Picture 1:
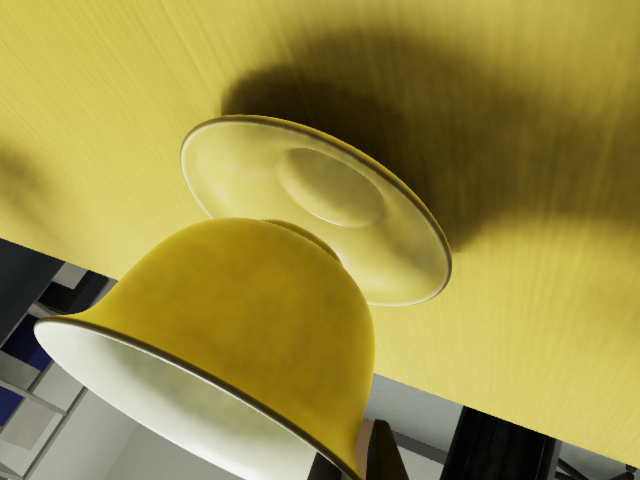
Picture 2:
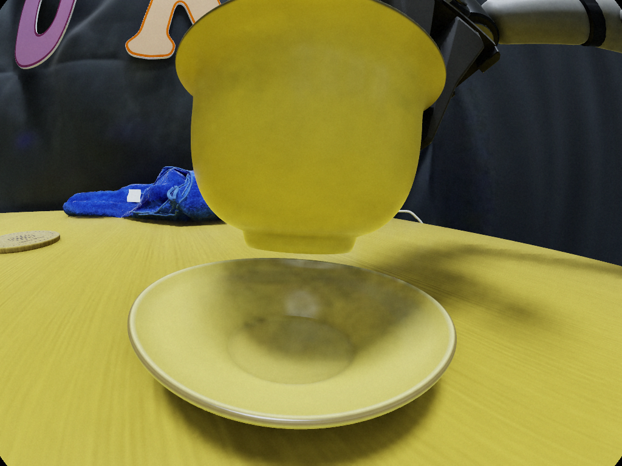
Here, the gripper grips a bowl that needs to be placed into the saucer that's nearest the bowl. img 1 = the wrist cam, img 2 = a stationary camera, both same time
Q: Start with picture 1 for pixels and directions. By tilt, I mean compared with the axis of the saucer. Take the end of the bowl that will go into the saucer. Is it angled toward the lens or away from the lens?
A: Away from the lens

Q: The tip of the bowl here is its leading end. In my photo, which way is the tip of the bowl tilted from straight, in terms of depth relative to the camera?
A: Away from the camera

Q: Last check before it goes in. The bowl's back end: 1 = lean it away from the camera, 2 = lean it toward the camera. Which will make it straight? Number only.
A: 1

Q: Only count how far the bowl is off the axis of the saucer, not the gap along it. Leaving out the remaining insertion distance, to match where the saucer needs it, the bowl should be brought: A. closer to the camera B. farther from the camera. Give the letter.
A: B

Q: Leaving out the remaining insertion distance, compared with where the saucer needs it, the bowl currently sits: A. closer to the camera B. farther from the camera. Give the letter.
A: A
